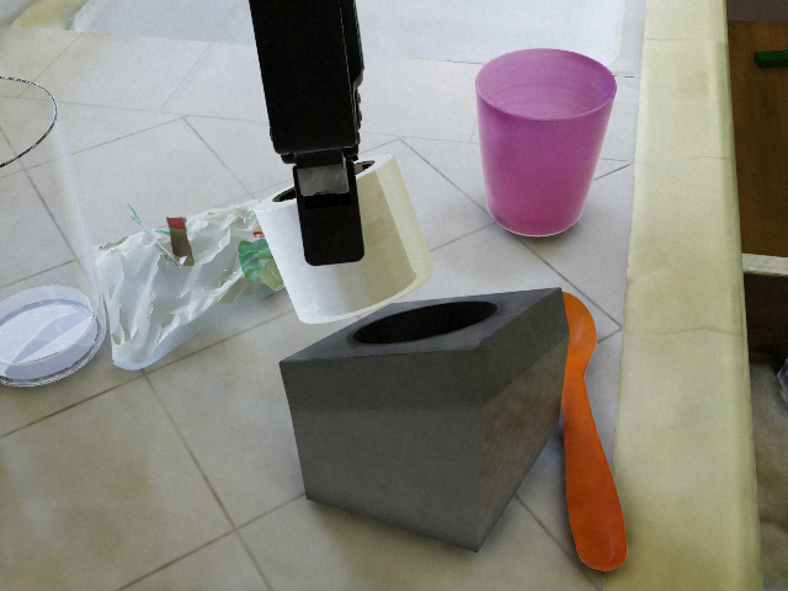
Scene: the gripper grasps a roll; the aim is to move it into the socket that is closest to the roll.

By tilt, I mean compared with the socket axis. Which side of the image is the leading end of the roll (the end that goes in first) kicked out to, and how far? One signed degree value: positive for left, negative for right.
-8.3°
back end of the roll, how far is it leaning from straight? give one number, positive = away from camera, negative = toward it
-5.6°
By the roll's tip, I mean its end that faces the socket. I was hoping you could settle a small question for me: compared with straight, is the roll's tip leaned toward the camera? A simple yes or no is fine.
No
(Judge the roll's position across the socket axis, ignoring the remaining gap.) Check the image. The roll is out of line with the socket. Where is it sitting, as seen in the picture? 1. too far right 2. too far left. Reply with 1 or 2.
2
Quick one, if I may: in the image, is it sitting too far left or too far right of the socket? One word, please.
left
